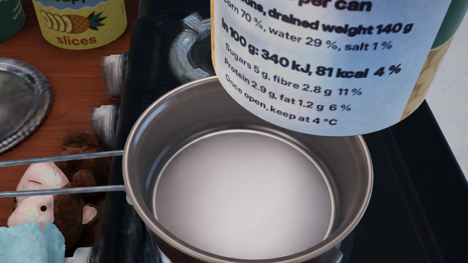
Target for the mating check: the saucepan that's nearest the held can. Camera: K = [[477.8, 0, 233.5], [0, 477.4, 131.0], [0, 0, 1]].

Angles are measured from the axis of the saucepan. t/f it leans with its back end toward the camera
true

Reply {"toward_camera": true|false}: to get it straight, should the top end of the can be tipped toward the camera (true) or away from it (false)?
{"toward_camera": false}

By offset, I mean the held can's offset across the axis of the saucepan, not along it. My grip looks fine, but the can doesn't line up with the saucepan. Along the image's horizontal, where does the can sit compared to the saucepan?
To the right of it.

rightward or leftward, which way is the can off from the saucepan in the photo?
rightward

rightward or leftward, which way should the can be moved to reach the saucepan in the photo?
leftward

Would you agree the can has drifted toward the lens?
Yes

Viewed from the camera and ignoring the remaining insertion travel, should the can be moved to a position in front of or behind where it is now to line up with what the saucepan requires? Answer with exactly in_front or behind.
behind
